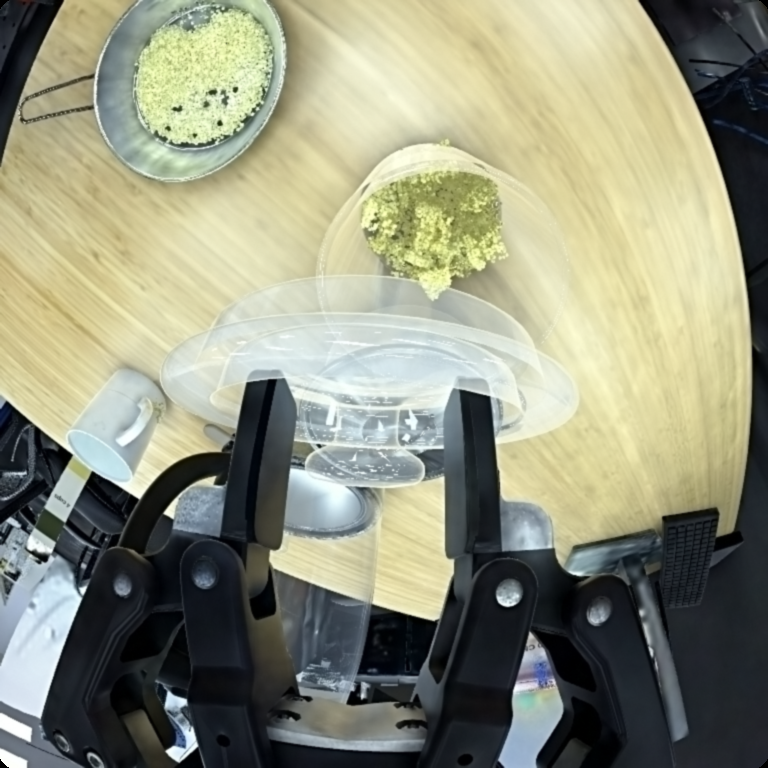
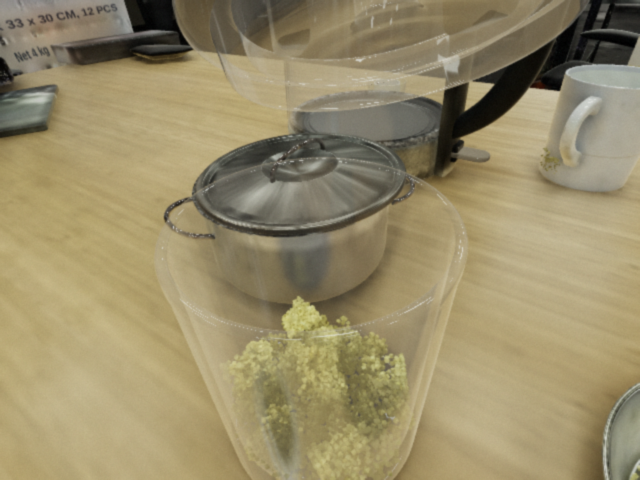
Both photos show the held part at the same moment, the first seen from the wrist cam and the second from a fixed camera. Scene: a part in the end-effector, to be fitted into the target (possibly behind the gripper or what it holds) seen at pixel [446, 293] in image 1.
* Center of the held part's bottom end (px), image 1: (371, 359)
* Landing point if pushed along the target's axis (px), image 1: (381, 285)
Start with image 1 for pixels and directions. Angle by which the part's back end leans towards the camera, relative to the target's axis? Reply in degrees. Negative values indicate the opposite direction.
-32
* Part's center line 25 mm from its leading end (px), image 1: (365, 465)
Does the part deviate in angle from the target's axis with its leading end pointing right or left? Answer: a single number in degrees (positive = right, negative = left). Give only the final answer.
+2
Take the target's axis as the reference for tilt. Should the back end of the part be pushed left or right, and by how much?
Right, 2°
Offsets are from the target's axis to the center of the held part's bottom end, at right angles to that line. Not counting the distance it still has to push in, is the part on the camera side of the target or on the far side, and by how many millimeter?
On the camera side, 3.3 mm.
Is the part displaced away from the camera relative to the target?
No
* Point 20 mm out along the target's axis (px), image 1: (452, 325)
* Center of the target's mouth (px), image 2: (310, 219)
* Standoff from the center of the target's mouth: 39.2 mm
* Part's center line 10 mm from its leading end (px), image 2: (387, 22)
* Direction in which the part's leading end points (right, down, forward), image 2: [0.15, 0.98, 0.10]
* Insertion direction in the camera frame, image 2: [0.04, 0.80, 0.60]
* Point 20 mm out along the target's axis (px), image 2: (305, 154)
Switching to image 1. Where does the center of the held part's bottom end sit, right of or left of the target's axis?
Left
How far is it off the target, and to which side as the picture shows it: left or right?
21.1 mm to the left
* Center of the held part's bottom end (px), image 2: (393, 67)
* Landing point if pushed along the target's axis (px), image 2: (383, 211)
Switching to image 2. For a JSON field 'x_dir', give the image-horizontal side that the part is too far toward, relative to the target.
right
